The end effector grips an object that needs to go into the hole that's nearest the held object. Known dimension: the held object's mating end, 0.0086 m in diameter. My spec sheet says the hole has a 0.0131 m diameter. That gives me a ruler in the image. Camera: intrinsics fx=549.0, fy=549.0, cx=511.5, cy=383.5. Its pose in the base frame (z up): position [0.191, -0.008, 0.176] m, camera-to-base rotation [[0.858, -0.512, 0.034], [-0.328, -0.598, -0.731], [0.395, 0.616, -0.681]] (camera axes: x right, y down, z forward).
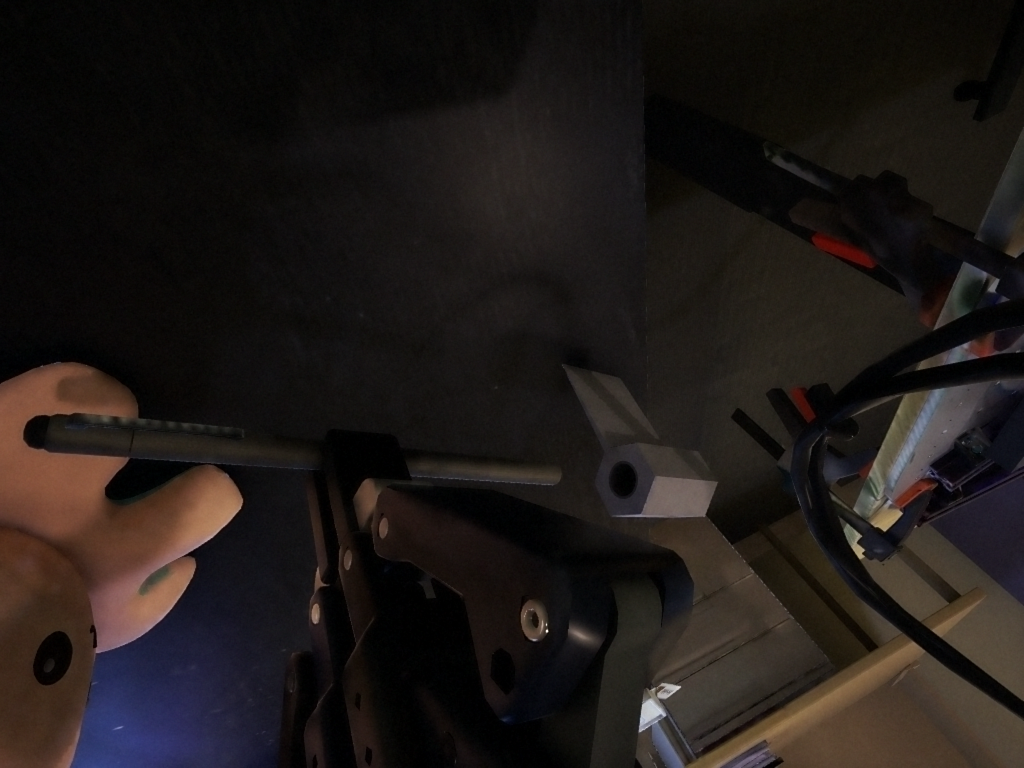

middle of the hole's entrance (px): x=622, y=479
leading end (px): x=554, y=473
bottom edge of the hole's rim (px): x=622, y=496
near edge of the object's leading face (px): x=562, y=474
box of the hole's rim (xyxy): [610, 463, 635, 496]
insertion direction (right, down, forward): [0.78, 0.16, 0.60]
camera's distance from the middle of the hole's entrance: 23.1 cm
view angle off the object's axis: 48 degrees
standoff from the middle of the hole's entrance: 31.2 mm
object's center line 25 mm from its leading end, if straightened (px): x=502, y=469
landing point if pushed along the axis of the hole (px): x=610, y=478

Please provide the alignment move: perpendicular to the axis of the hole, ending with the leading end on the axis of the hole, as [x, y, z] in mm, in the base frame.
[3.6, 2.8, 5.0]

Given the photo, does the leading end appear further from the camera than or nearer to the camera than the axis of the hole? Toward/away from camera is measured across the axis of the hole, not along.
further

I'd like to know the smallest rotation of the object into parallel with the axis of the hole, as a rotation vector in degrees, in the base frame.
[0, 0, 0]

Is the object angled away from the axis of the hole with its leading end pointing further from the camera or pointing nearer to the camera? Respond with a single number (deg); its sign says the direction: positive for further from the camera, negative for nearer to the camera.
0
